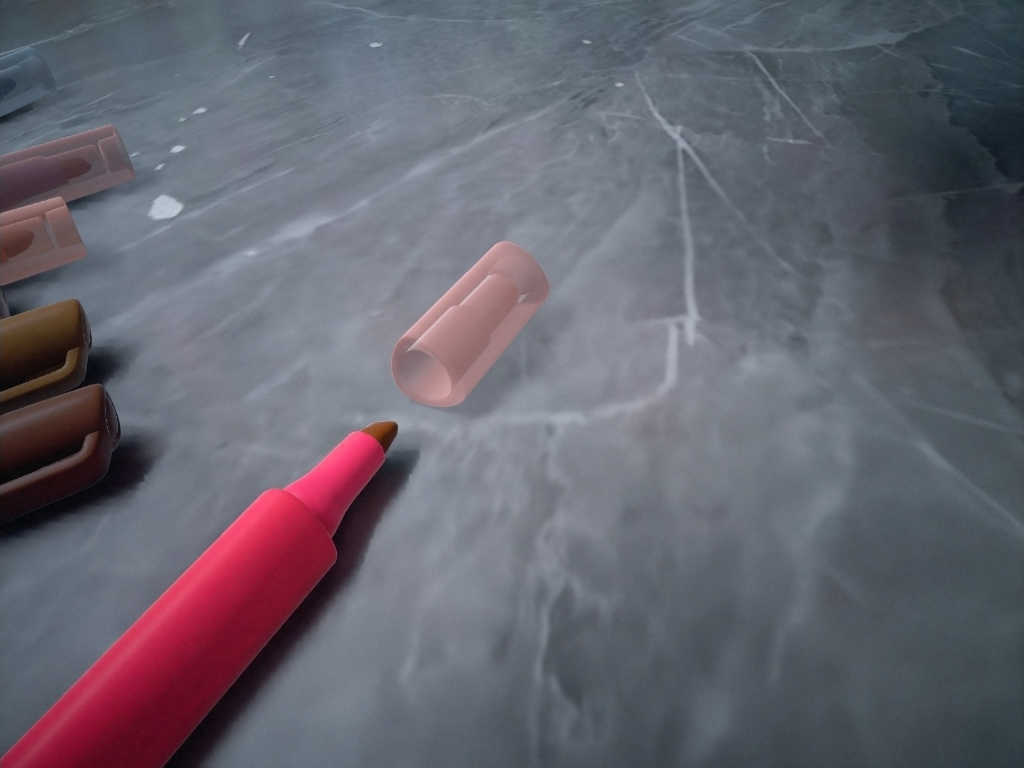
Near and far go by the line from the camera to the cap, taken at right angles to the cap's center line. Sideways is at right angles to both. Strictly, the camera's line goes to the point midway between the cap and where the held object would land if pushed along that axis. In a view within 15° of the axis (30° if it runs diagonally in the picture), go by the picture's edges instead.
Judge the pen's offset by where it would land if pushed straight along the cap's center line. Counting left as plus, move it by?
1.4 mm
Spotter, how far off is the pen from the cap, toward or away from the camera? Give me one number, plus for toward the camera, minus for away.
-1.6 mm
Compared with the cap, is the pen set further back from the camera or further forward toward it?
Further back
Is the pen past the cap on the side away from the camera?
Yes
